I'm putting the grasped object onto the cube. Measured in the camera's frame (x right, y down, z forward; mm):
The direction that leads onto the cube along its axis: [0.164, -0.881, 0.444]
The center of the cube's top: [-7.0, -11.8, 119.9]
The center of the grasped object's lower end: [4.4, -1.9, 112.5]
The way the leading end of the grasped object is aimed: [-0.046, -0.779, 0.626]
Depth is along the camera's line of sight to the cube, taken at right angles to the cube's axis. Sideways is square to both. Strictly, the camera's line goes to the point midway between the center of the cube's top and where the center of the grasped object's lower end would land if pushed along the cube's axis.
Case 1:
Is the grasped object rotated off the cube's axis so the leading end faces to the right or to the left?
left

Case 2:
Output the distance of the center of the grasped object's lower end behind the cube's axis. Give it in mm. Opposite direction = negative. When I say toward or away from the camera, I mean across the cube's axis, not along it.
-3.6

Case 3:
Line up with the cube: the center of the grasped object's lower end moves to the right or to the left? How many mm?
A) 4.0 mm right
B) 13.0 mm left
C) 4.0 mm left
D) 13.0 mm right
B

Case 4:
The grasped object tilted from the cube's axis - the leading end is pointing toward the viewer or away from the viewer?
away
